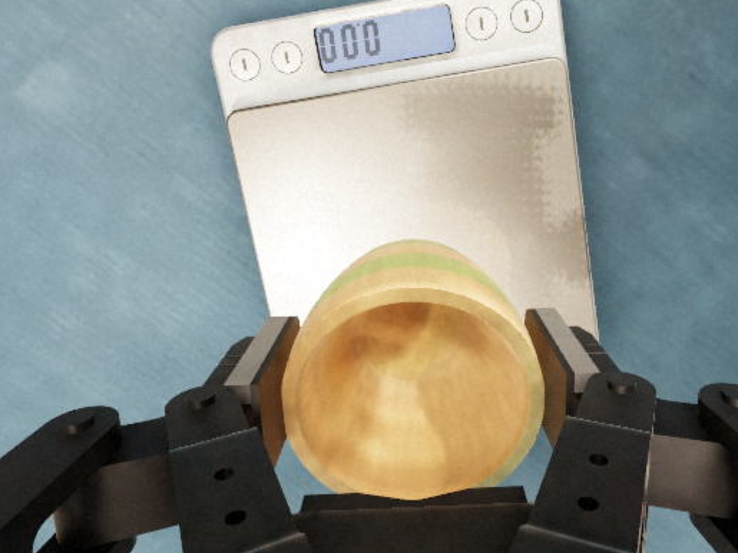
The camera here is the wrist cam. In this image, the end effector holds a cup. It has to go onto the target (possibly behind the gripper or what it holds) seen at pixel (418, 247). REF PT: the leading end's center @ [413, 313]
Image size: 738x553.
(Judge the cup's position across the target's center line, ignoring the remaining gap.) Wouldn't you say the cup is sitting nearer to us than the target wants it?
No
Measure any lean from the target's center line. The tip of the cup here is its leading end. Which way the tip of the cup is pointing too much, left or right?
It points too much to the left.
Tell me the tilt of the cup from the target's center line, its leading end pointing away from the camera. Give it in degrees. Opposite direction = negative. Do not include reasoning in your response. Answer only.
-4
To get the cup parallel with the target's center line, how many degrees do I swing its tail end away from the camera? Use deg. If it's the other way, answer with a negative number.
-4
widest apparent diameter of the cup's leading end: 161 px
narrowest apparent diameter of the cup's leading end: 145 px
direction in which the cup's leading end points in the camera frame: [-0.04, -0.30, 0.95]
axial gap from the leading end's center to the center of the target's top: 6.2 mm
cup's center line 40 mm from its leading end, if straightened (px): [398, 379]
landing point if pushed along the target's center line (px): [415, 305]
